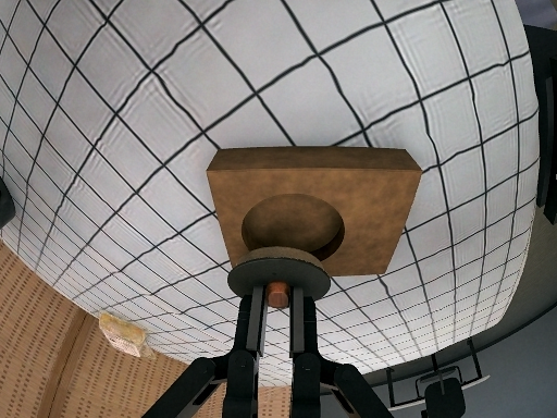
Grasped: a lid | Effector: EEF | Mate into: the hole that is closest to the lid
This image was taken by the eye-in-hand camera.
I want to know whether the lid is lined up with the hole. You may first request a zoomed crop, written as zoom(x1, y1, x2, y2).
zoom(190, 140, 380, 330)
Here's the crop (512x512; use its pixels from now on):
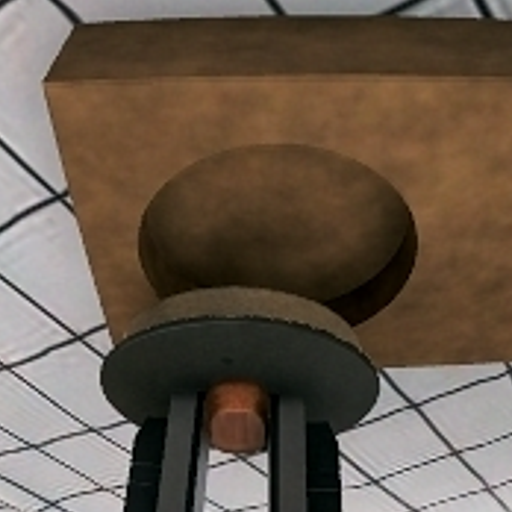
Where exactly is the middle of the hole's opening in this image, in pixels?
x=277, y=258
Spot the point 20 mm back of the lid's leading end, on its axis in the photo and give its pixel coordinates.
x=237, y=436
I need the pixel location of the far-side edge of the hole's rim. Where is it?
x=272, y=343
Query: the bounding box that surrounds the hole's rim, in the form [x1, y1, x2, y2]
[138, 143, 417, 343]
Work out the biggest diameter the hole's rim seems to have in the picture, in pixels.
280 px
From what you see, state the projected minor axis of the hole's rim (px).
200 px
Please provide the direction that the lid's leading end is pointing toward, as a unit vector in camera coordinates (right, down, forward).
[0.04, -0.70, 0.71]
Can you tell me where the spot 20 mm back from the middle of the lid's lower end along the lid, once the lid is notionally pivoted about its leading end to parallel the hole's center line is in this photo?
x=236, y=432
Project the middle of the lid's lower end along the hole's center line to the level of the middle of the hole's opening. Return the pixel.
x=243, y=307
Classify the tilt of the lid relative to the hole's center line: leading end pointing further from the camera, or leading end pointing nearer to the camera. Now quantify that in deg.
nearer, 5°
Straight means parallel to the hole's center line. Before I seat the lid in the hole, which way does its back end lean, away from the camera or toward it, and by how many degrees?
Away from the camera, by 5 degrees.
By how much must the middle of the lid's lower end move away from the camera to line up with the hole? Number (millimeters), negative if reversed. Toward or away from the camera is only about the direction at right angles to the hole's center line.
-17
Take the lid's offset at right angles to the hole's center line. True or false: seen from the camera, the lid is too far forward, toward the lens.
False
